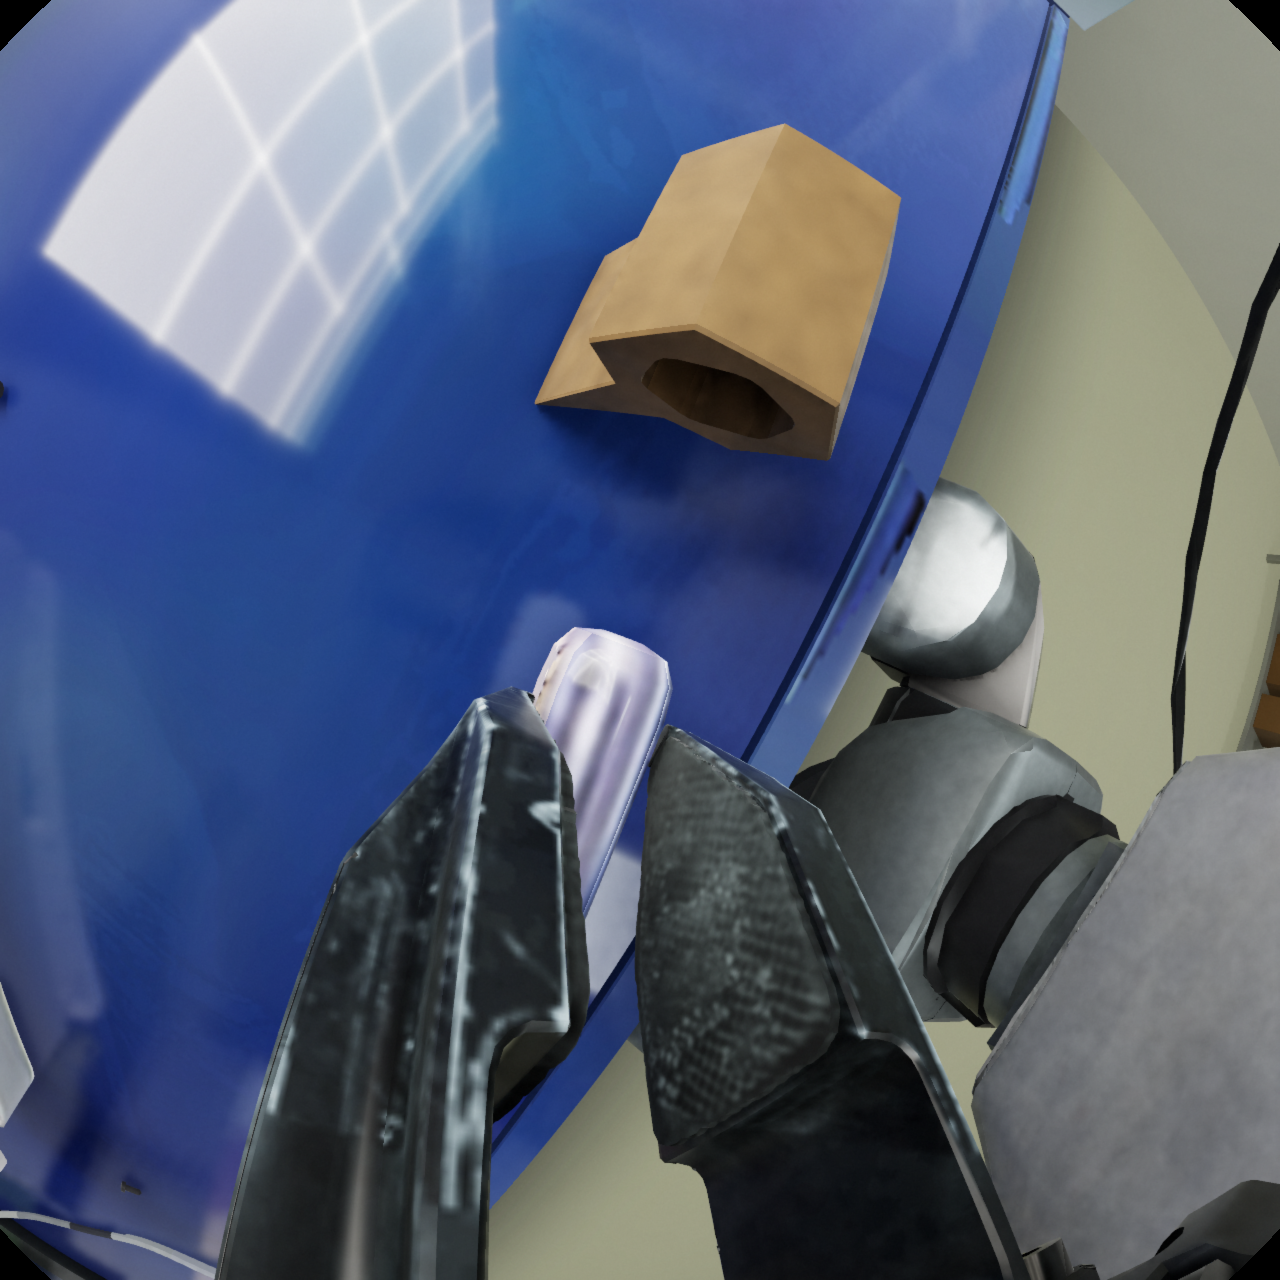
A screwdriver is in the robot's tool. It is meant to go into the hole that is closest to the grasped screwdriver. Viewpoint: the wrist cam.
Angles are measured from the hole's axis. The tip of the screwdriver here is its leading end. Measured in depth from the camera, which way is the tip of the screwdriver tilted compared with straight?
Away from the camera
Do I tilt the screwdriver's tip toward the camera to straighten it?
Yes.
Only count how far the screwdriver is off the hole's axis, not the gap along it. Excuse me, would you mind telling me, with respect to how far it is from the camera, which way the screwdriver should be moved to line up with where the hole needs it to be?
Nearer the camera
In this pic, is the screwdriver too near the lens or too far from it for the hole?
Too far
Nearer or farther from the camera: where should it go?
nearer
